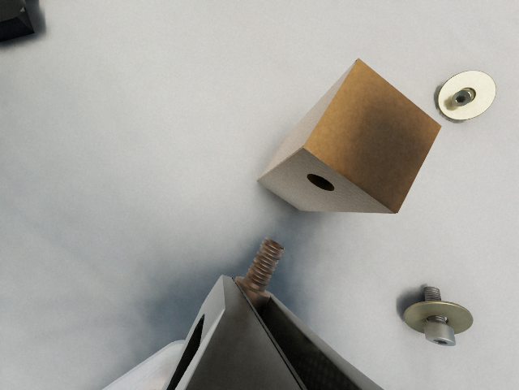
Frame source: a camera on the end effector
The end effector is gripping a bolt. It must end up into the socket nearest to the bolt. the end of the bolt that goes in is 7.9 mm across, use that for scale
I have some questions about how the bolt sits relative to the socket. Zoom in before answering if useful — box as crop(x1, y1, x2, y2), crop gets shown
crop(180, 150, 390, 360)
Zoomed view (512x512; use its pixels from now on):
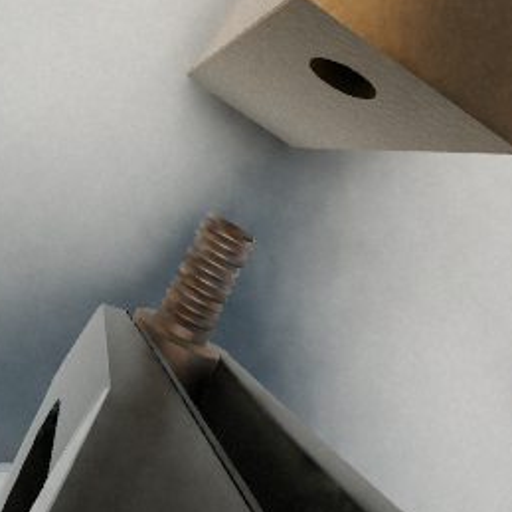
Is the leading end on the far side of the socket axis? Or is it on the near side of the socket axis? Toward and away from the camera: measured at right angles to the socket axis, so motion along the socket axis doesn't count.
Far side
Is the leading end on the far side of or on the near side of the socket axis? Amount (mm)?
3.3 mm to the far side
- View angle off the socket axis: 70°
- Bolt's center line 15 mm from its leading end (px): [182, 323]
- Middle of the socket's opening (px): [341, 78]
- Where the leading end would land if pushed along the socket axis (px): [319, 75]
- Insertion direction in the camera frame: [0.53, -0.83, 0.15]
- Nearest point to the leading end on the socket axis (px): [250, 235]
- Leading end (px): [231, 223]
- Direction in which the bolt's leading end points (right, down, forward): [0.46, -0.87, 0.17]
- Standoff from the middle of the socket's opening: 25.4 mm
